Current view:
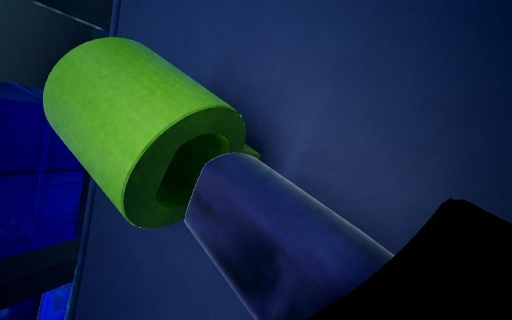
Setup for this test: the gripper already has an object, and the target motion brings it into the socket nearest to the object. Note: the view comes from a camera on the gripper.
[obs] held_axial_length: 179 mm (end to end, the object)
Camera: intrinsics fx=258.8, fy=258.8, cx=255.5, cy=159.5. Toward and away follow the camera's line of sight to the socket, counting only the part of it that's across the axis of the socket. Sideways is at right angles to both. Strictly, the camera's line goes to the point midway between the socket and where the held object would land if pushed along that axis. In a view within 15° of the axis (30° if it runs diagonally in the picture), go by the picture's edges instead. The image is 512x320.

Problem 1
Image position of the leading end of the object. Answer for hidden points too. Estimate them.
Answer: (225, 192)
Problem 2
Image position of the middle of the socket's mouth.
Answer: (195, 171)
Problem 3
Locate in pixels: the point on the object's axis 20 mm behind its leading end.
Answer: (259, 226)
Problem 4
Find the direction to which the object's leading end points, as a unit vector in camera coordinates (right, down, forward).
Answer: [-0.61, -0.43, 0.66]
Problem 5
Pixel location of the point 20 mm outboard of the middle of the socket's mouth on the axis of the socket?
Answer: (231, 205)
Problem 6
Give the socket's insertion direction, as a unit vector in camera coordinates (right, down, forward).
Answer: [-0.73, -0.57, 0.39]
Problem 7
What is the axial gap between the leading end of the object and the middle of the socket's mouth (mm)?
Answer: 14 mm
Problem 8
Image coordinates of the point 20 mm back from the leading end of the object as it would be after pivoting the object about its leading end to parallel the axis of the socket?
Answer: (266, 230)
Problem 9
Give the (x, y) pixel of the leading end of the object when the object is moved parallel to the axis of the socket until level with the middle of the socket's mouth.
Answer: (199, 170)
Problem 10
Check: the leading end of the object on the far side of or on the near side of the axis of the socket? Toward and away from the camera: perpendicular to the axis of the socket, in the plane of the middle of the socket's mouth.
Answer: Far side
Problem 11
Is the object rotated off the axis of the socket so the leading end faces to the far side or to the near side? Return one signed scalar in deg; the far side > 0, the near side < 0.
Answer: 19
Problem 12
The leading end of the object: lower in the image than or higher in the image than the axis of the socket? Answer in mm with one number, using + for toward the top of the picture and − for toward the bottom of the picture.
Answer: 2
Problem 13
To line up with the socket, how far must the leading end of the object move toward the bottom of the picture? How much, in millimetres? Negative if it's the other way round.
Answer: 2
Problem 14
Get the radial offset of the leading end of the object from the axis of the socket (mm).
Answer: 2 mm
